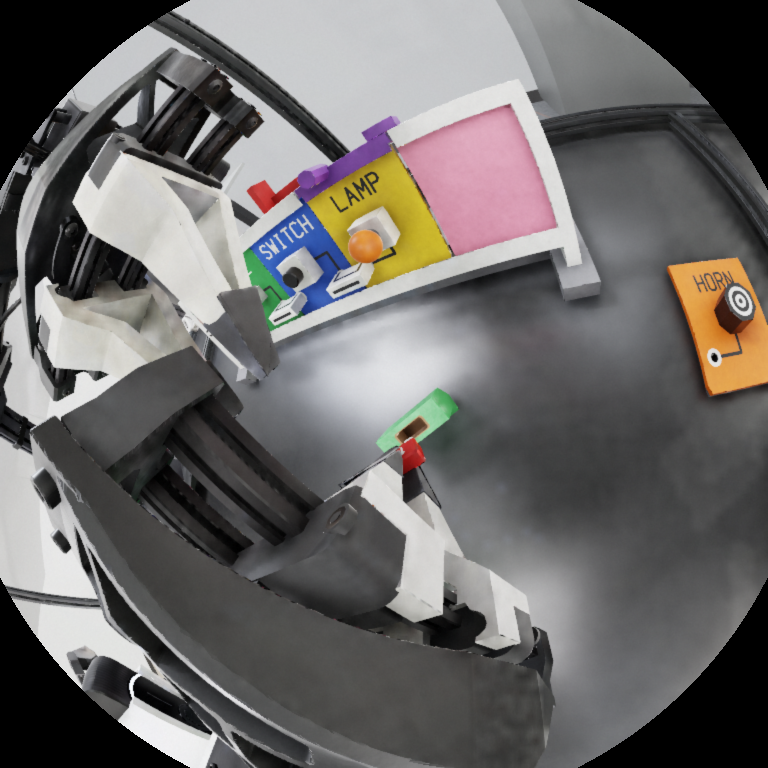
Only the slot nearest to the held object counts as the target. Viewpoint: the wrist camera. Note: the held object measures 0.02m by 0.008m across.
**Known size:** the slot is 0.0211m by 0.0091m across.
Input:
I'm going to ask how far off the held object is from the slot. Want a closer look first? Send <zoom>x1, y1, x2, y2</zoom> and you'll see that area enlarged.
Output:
<zoom>340, 370, 460, 490</zoom>
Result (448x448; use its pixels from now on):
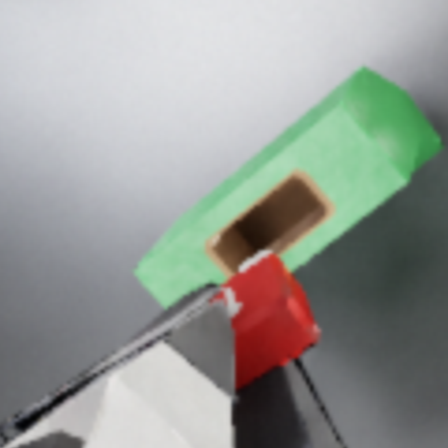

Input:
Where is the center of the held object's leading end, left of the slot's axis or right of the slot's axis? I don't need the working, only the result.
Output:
Right

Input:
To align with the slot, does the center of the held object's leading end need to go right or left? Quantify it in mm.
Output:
1 mm left

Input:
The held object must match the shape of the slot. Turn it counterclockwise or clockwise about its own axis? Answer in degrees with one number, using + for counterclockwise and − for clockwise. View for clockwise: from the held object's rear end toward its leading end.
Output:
+9

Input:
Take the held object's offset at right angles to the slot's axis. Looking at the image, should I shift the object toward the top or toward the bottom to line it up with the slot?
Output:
Shift it toward the bottom of the image.

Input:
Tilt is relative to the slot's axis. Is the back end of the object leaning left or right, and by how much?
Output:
Right, 19°

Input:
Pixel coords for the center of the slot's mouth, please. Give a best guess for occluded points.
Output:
(268,228)

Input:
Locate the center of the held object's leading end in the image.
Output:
(218,280)

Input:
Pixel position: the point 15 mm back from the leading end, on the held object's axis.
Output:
(228,329)

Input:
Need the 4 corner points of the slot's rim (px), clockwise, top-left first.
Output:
(207,244), (296,172), (331,212), (240,282)

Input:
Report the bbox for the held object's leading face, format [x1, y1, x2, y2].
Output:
[166, 245, 270, 314]

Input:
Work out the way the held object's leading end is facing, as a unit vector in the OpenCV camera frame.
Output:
[-0.04, -0.22, 0.97]

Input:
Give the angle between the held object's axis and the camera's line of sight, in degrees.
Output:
25

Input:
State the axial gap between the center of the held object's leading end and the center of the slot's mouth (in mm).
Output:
41

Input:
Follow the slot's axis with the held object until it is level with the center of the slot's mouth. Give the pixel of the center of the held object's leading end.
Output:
(275,193)
